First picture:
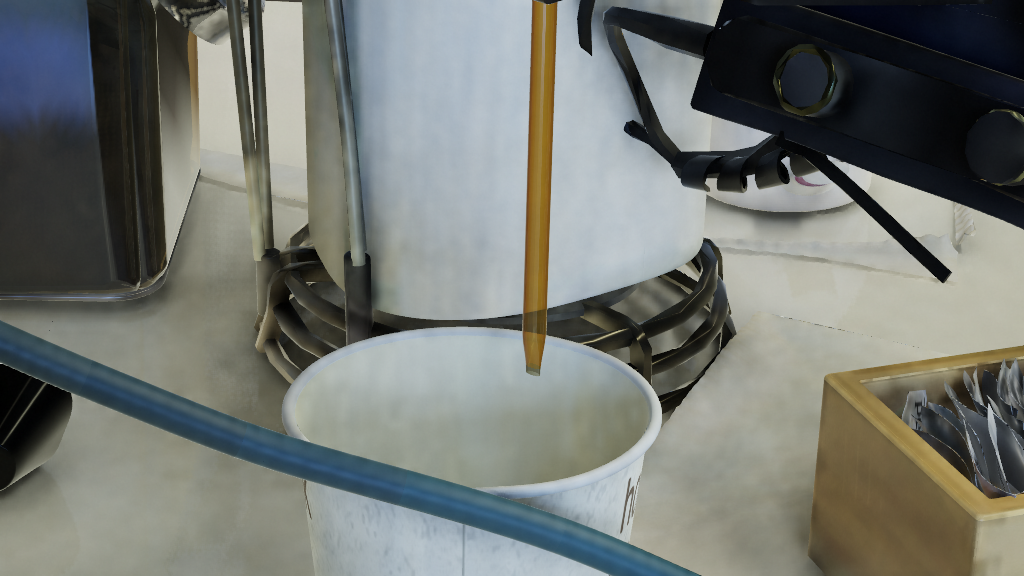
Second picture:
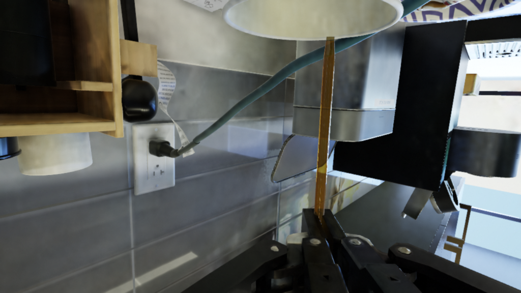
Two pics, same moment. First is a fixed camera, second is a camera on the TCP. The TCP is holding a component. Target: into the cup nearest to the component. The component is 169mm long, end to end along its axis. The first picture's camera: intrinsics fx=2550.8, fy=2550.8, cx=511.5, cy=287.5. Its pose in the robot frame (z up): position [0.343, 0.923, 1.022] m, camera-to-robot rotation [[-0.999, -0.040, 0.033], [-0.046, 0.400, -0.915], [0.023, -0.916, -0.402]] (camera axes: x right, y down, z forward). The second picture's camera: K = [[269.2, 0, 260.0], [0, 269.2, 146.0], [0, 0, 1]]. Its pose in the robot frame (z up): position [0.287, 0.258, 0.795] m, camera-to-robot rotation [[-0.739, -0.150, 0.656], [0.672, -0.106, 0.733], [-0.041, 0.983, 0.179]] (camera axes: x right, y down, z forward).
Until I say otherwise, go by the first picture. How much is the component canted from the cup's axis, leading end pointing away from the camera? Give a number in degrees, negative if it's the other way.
+2

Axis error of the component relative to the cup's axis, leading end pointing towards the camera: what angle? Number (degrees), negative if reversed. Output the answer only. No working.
-2

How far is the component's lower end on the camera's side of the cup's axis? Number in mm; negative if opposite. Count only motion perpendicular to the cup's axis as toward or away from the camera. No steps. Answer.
+1
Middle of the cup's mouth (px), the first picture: (472, 404)
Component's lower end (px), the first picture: (532, 373)
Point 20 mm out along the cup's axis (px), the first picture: (473, 326)
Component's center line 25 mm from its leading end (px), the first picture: (536, 276)
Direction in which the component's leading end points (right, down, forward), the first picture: [-0.02, 0.90, 0.43]
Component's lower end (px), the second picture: (330, 36)
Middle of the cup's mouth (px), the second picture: (307, 22)
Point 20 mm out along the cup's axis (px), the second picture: (304, 62)
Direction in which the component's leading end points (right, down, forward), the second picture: [0.02, -0.98, -0.20]
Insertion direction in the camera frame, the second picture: [0.04, -0.98, -0.18]
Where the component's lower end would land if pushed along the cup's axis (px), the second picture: (332, 18)
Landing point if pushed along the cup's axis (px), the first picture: (532, 406)
